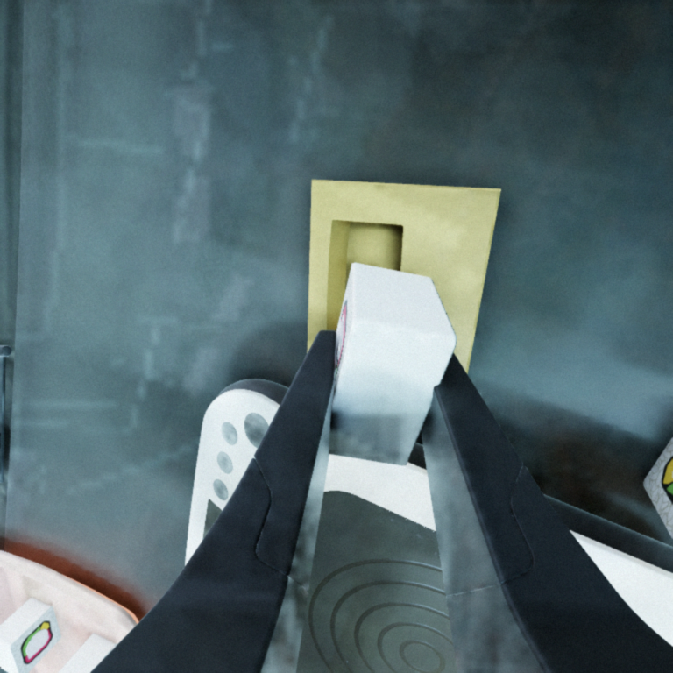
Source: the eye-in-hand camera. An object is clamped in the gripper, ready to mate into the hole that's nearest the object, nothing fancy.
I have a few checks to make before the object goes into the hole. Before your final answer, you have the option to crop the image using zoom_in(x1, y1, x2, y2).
zoom_in(220, 150, 510, 440)
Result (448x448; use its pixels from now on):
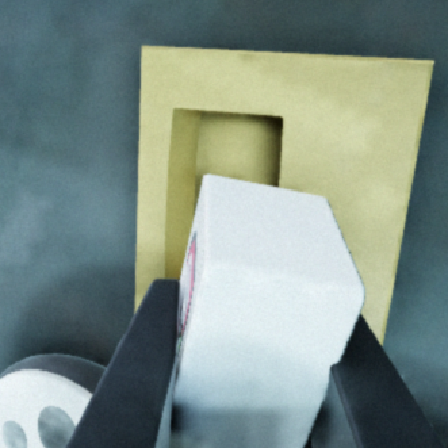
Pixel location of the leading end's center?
(238, 276)
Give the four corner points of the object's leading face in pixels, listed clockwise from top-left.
(204, 169), (325, 193), (267, 365), (164, 347)
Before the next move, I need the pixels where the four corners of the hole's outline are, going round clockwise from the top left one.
(170, 107), (286, 116), (265, 309), (162, 291)
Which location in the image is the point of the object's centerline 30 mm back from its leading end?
(249, 388)
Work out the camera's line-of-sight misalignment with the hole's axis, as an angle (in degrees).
20 degrees
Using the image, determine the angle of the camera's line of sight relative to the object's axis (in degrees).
30 degrees
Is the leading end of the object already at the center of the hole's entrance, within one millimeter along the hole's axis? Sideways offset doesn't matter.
No
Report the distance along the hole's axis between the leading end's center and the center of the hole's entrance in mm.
12 mm
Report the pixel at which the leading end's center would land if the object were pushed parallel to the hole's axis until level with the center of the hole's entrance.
(254, 257)
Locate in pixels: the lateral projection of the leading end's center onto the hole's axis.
(200, 226)
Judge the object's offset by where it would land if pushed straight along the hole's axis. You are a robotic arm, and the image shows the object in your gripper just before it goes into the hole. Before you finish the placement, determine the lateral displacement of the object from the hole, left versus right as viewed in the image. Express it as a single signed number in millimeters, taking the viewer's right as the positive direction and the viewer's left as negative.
+7 mm
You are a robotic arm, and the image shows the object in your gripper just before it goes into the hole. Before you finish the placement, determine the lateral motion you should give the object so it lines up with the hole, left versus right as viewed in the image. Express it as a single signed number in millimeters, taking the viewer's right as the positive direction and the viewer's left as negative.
-7 mm
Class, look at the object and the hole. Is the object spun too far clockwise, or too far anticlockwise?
clockwise
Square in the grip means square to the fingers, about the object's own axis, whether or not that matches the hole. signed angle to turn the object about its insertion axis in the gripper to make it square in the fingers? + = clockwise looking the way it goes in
-11°
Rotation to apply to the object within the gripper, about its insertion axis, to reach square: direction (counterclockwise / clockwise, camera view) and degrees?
counterclockwise, 11°
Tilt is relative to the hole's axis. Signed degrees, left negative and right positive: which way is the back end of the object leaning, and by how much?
+17°
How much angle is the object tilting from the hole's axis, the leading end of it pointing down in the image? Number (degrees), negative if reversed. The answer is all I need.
-12
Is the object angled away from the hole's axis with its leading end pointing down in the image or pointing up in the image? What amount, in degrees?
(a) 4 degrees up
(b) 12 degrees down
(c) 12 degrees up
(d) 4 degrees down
c
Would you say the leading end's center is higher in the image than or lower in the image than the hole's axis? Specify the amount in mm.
Lower, 9 mm
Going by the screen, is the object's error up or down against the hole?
The error is down on the screen.
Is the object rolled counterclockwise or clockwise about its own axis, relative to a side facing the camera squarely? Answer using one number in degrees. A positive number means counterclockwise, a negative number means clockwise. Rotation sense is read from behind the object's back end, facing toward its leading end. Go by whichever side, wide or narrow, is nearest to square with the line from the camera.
-19
